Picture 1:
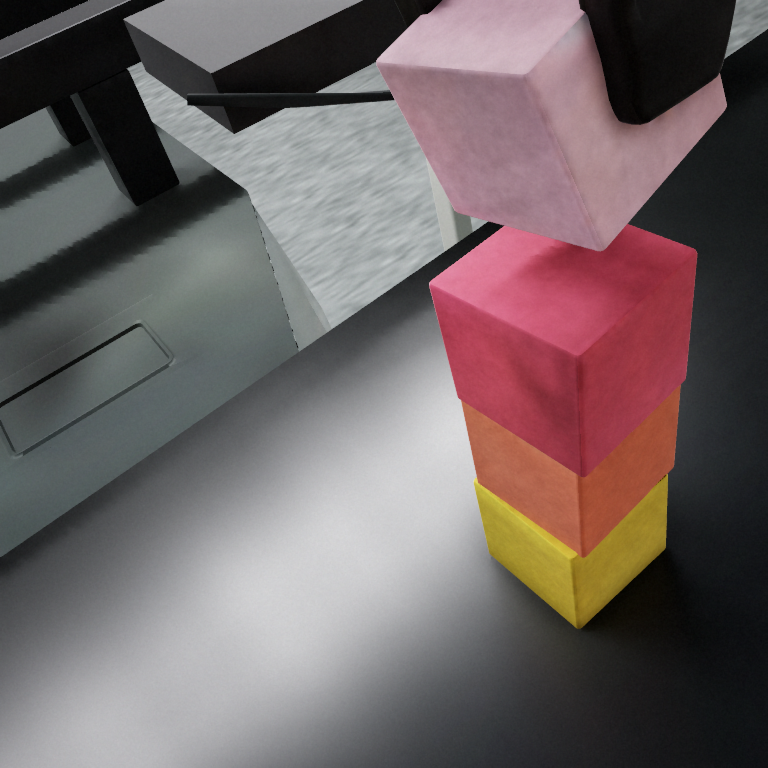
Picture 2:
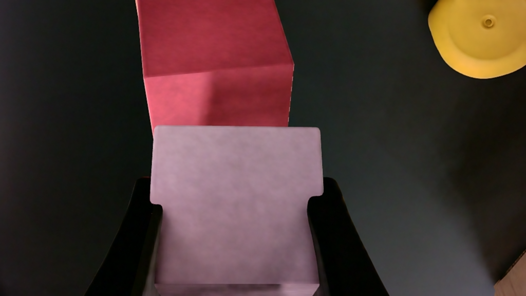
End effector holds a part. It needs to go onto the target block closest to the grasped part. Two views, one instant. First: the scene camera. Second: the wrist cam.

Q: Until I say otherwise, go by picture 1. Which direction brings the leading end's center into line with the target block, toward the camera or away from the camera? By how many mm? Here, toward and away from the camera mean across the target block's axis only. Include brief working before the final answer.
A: Picture 1: leading end at (583,164), target block at (558,265)
Picture 2: leading end at (235,157), target block at (221,118)
Let g be the gap along the axis, d the offset away from picture 1's camera, and s the offset to the right in picture 1
s ≈ 5.4 mm
In picture 1 it looks 17.2 mm out along the axis: 0.79 g + 0.62 d - 0.01 s = 17.2
In picture 2 it looks 9.5 mm out along the axis: 0.77 g - 0.52 d - 0.38 s = 9.5
Solving: g = 18.2 mm, d = 4.7 mm
=> Toward, 4.7 mm

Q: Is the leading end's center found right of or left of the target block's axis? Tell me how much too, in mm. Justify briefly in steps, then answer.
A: Leading end at (583,164), target block at (558,265)
Gap along the axis ≈ 18.3 mm
Pushed straight on, it lands at (587,247)
Its miss has a component of 29.2 px right
Scale that way ≈ 5.4 px/mm
Offset = 29.2 / 5.4 = 5.4 mm
=> Right, 5.4 mm

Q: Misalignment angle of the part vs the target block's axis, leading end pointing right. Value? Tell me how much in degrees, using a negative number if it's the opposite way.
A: 15

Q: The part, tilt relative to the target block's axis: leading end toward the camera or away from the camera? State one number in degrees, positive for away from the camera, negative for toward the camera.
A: 5

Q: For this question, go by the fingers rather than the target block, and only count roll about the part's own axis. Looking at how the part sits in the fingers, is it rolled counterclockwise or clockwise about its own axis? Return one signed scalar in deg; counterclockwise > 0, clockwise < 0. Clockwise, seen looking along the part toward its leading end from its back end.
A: -1
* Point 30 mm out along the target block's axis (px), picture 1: (547,120)
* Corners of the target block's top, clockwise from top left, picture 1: (425,281), (546,190), (702,248), (574,360)
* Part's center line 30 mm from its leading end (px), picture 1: (522,11)
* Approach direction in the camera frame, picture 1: [0.21, 0.69, 0.69]
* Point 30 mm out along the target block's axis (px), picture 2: (239,216)
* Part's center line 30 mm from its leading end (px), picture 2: (235,285)
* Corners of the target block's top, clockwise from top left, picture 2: (142,77), (296,62), (286,151), (157,167)
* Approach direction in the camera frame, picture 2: [-0.17, -0.78, 0.60]
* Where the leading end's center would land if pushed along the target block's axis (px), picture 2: (225,100)

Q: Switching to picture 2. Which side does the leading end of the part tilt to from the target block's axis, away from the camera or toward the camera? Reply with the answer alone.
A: Toward
